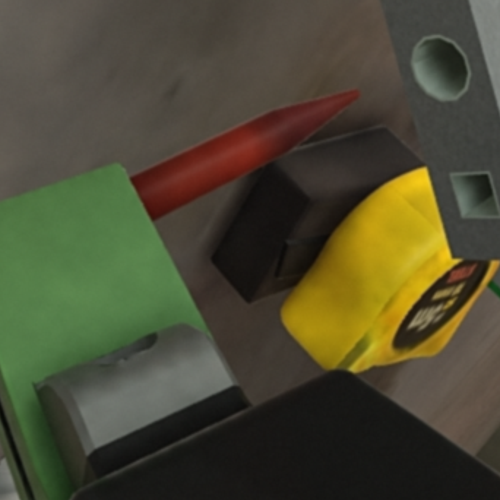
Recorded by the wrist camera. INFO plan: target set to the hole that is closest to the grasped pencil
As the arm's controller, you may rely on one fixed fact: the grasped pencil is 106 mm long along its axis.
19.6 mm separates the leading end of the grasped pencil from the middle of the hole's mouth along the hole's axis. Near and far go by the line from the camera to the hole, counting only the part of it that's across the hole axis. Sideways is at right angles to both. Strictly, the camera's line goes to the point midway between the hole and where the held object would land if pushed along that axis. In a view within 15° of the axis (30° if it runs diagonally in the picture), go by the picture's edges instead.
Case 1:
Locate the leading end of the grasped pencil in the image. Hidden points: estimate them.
(359, 92)
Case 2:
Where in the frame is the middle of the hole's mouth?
(440, 68)
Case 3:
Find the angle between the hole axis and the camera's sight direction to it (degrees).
37
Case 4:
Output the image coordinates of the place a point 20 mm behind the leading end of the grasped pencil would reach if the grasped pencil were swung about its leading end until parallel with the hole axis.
(279, 129)
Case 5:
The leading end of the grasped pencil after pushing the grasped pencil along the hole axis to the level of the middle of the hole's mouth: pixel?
(424, 61)
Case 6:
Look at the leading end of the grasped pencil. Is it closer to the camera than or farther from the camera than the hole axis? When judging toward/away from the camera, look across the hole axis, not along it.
farther
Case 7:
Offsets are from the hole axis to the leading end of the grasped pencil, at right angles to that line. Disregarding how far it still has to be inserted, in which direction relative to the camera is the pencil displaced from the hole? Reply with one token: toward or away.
away
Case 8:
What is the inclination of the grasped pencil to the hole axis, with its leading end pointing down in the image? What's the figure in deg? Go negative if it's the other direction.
-1
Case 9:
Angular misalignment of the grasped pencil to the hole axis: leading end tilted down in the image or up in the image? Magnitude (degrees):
1° up
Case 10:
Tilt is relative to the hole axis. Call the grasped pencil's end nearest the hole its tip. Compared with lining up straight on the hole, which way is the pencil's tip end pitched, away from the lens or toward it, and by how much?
Toward the lens, 11°
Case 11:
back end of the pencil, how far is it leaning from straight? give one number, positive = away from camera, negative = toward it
+11°
